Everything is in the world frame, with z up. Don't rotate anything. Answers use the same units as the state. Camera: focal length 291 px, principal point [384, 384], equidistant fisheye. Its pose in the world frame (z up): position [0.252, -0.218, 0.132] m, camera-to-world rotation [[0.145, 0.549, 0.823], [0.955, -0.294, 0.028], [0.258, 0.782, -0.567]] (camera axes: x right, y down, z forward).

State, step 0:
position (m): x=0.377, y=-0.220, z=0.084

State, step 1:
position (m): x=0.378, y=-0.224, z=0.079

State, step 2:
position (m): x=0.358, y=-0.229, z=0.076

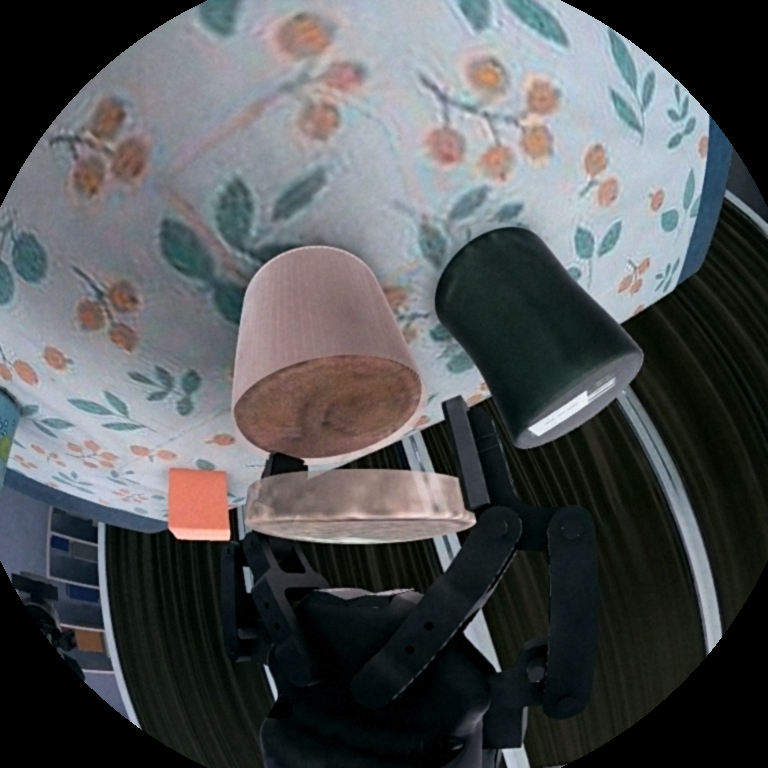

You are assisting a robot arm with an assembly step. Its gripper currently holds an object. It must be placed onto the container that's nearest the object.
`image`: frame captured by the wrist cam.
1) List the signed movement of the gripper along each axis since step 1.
x=-0.020, y=-0.005, z=-0.003
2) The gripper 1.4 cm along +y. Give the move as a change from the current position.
x=0.000, y=0.014, z=0.000
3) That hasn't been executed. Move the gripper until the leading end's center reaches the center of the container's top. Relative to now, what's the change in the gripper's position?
x=-0.008, y=-0.002, z=-0.033
